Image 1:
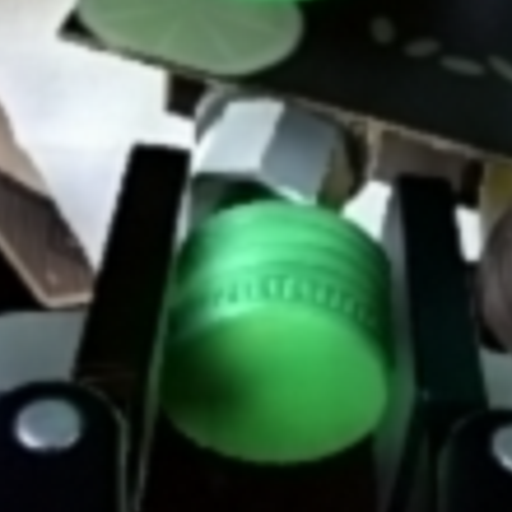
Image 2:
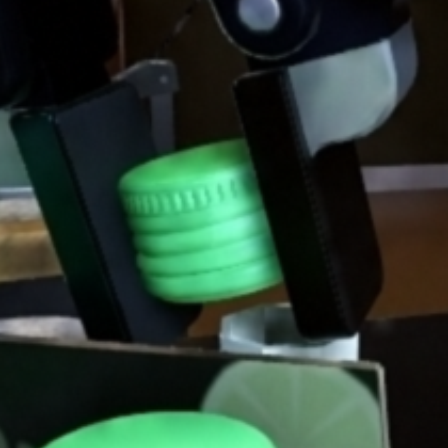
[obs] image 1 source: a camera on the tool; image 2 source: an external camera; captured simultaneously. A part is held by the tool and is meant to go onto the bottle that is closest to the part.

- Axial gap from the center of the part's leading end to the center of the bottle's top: 8 mm
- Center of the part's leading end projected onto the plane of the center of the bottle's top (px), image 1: (300, 227)
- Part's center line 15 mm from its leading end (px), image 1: (277, 378)
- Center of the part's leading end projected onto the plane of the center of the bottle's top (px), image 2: (241, 326)
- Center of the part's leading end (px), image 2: (240, 271)
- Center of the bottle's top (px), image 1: (249, 229)
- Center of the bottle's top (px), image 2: (288, 324)
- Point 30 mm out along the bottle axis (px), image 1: (165, 430)
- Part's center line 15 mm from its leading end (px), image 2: (213, 171)
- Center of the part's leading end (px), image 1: (282, 276)
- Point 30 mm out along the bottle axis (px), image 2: (289, 122)
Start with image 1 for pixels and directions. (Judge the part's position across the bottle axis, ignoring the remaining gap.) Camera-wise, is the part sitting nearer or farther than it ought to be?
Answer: nearer
